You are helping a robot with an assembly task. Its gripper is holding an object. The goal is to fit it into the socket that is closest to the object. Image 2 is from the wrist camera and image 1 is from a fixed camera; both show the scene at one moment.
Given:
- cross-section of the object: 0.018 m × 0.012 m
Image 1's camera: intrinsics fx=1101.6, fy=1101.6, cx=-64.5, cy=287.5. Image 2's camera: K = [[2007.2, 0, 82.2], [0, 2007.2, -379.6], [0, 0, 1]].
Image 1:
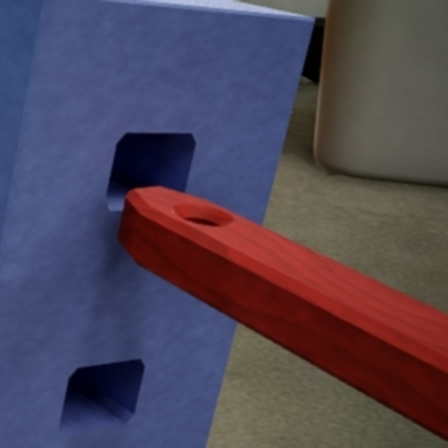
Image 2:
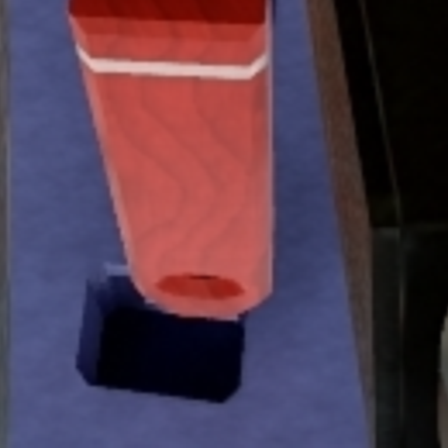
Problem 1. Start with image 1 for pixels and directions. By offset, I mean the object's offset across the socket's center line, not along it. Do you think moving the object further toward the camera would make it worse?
Yes
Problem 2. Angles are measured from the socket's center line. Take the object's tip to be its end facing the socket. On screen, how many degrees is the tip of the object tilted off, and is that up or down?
2°, up
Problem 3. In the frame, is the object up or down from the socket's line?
It's down from the line in the frame.
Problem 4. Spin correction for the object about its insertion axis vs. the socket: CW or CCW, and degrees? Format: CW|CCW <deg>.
CW 3
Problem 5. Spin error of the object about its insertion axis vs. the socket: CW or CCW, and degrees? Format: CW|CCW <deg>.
CCW 3
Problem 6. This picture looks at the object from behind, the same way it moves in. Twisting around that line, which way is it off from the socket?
Counterclockwise.
